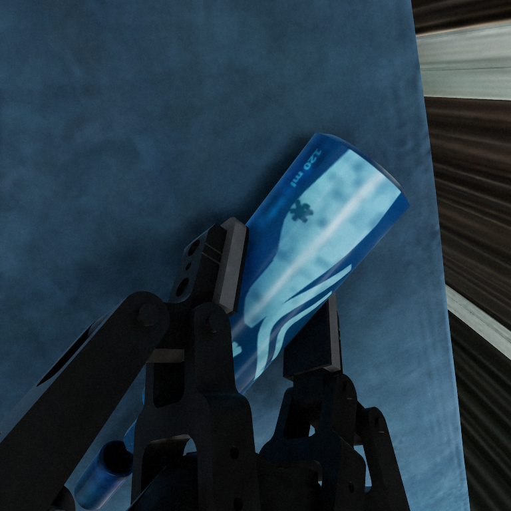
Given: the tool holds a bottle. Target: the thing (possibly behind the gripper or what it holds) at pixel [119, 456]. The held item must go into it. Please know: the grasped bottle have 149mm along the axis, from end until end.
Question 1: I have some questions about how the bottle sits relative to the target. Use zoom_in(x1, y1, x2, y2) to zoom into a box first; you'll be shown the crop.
zoom_in(70, 380, 180, 490)
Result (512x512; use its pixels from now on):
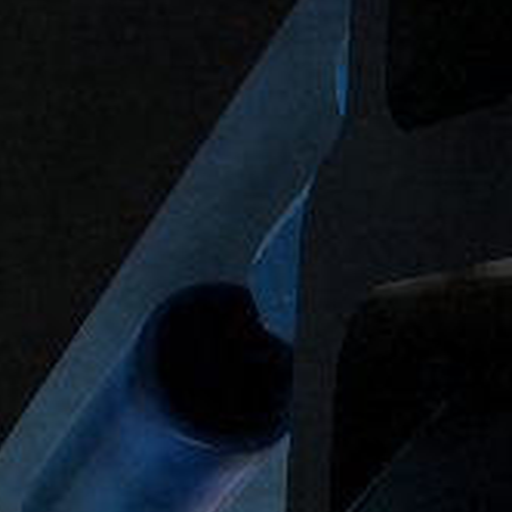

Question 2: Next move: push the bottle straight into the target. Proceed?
No. Move the bottle 2 mm left and 2 mm away from the camera. Then guide it straight in.
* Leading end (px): (311, 290)
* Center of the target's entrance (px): (229, 358)
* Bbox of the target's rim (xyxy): [155, 287, 300, 434]
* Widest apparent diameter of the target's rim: 154 px
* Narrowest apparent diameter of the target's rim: 134 px
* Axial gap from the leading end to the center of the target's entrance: 14 mm
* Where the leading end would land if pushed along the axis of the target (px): (235, 386)
